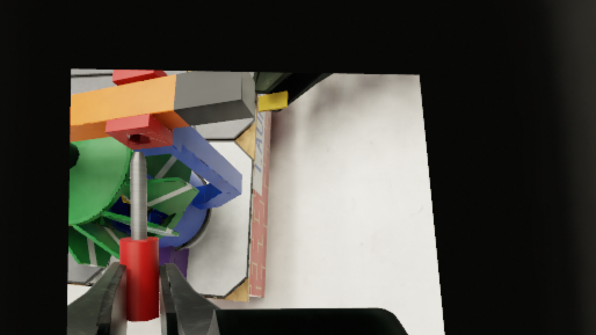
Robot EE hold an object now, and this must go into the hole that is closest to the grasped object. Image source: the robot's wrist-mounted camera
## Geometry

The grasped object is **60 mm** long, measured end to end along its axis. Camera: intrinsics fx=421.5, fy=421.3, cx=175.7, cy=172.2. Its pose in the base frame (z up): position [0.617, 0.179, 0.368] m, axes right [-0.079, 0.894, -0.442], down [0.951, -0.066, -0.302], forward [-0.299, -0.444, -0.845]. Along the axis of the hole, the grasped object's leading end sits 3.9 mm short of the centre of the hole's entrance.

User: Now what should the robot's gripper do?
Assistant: Swing the object's tail end 6.6° to the left and 15.1° toward the viewer, pivoting on its leading end. Shift the object 0.0028 m toward the viewer. Then guide it straight in.
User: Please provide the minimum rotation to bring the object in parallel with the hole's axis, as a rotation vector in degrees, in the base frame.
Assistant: [0, -16, 3]
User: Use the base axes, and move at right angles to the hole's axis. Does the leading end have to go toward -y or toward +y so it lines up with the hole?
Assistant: +y
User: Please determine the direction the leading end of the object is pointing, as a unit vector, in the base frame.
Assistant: [-0.96, 0.04, 0.29]
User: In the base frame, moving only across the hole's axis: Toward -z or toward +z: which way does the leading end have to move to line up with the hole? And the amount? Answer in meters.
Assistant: 0.0024 m +z
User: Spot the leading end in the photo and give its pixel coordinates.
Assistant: [138, 151]
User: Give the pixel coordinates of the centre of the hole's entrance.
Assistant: [139, 139]
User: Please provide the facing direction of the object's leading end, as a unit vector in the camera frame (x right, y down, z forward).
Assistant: [-0.01, -1.00, 0.03]
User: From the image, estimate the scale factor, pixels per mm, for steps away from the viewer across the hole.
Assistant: 1.0
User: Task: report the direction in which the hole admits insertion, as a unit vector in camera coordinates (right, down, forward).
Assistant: [0.07, -0.95, 0.30]
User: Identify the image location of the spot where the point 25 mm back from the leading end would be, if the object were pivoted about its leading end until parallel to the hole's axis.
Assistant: [131, 218]
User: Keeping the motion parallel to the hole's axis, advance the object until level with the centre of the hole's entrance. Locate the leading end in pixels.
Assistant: [139, 141]
